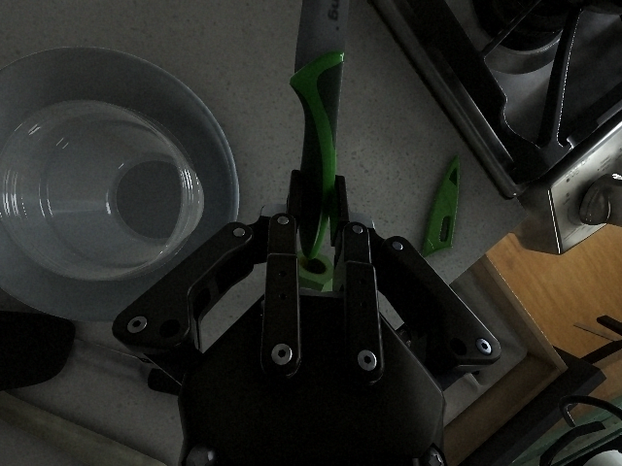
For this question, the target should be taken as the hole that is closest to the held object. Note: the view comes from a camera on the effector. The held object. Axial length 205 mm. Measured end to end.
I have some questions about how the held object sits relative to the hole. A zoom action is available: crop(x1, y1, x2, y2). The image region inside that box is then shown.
crop(260, 150, 390, 280)
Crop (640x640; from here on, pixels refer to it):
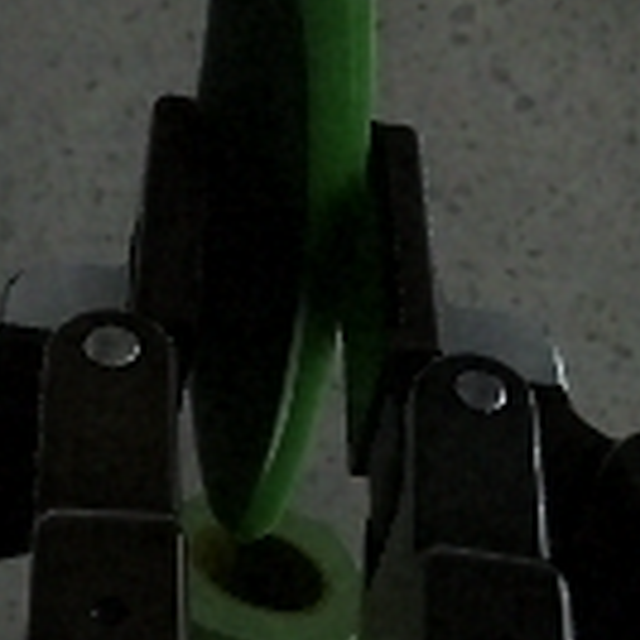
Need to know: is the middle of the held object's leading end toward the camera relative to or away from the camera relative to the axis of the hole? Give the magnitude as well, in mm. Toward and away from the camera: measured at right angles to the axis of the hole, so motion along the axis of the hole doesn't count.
Toward, 1.2 mm
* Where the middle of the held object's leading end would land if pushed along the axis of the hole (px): (233, 562)
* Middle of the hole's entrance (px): (261, 568)
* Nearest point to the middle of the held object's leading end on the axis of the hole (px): (273, 540)
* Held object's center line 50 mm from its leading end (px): (269, 218)
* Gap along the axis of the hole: 5.3 mm
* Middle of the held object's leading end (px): (245, 534)
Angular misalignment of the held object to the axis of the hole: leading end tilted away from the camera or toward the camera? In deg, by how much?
Away, 9°
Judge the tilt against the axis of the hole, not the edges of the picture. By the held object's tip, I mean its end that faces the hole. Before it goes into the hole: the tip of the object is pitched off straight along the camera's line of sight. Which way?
Away from the lens
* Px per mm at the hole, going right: 7.0
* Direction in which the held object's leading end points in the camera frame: [-0.06, 0.80, 0.59]
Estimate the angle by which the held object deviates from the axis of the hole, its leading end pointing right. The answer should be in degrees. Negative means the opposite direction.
13
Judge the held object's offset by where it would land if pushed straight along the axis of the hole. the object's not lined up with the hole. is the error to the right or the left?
to the left
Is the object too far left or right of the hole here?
left
